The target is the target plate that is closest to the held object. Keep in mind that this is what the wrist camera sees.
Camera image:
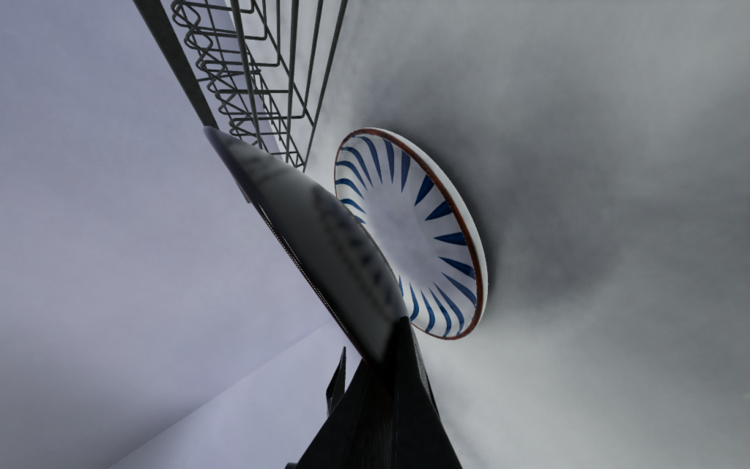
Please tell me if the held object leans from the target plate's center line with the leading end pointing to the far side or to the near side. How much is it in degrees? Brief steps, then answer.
If it were straight, the held object would be seen about 73° from end-on
It's seen about 77° from end-on
Its tail end leans 77 - 73 = 4° to the far side, so its leading end points to the near side
So: near side, 4°
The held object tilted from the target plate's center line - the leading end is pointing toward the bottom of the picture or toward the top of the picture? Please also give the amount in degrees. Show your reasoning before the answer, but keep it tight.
Leading end at (354, 249)
30 mm back along its center line: (320, 274)
If it were straight, that would be at (317, 268)
The difference has a component of 6.0 px toward the bottom of the picture
At about 1.43 px/mm, that's 6.0 / 1.43 = 4.2 mm
Its tail end leans asin(4.2 / 30) = 8° that way, so its leading end points toward the top of the picture
So: up, 8°
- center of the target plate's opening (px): (384, 243)
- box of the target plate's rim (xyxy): [334, 135, 475, 337]
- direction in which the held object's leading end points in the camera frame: [0.77, -0.55, 0.33]
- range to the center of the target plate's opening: 21.1 cm
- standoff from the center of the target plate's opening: 39.6 mm
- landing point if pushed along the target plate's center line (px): (395, 228)
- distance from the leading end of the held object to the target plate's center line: 33.6 mm
